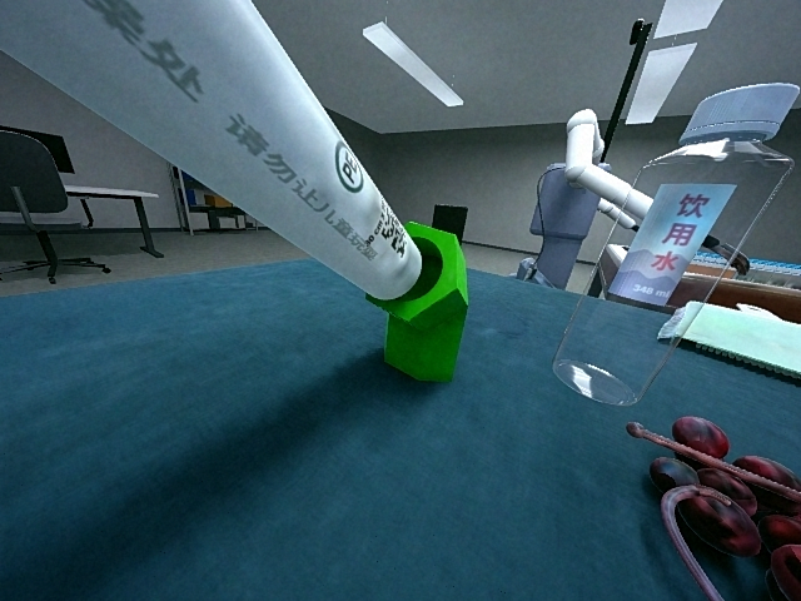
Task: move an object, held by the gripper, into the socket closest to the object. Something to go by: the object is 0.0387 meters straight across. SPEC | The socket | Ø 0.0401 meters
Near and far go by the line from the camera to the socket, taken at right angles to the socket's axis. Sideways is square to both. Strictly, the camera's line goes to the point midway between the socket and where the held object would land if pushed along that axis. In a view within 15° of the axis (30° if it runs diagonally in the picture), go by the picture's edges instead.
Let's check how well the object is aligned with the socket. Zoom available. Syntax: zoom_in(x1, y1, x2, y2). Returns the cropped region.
zoom_in(130, 50, 500, 420)
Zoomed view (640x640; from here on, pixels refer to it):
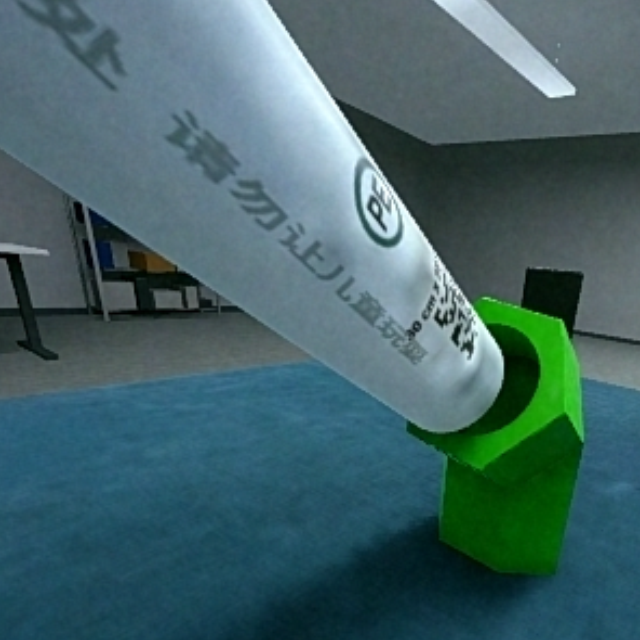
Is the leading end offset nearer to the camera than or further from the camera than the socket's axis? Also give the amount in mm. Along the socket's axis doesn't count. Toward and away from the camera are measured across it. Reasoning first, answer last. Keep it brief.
Leading end at (450, 379), socket at (480, 377)
Gap along the axis ≈ 0.7 mm
Pushed straight in, it lands at (451, 380)
Its miss has a component of 18.5 px further from the camera
Scale that way ≈ 2.46 px/mm
Offset = 18.5 / 2.46 = 7.5 mm
Answer: 7.5 mm further
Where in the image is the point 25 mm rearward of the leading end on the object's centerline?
(413, 342)
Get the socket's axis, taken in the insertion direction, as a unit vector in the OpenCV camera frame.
[0.39, 0.30, 0.87]
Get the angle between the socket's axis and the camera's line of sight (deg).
33
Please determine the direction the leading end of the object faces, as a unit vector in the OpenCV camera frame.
[0.39, 0.31, 0.86]
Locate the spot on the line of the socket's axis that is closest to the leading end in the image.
(479, 376)
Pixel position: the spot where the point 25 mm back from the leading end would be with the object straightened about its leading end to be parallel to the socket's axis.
(413, 344)
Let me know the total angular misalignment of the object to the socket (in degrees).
1
